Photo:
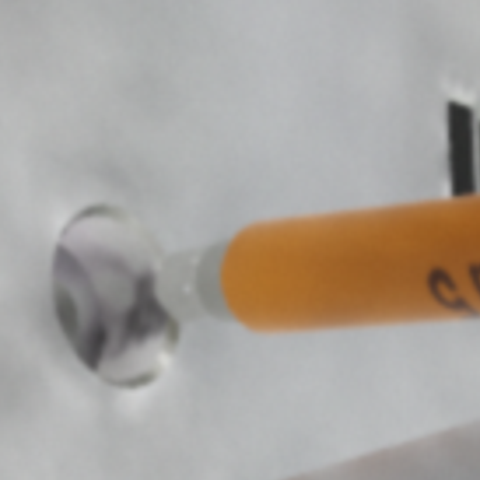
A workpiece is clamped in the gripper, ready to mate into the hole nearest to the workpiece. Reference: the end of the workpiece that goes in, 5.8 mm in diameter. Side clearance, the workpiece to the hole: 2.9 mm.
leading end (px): (178, 285)
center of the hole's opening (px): (117, 295)
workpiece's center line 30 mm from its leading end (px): (431, 260)
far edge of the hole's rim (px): (169, 280)
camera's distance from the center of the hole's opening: 23.2 cm
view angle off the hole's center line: 51°
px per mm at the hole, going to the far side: 9.3
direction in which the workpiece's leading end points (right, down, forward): [-0.68, 0.13, 0.72]
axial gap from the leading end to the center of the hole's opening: 5 mm
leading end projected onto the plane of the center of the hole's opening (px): (123, 302)
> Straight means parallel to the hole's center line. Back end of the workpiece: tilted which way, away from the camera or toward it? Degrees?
Toward the camera, 21°
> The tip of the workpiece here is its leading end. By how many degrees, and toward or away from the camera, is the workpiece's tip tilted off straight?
21 degrees, away from the camera.
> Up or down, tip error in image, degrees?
Up 6°
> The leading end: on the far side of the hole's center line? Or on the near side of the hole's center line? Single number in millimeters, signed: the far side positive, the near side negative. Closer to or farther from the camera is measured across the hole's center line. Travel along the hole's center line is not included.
0
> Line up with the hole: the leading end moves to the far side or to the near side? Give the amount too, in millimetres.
0 mm
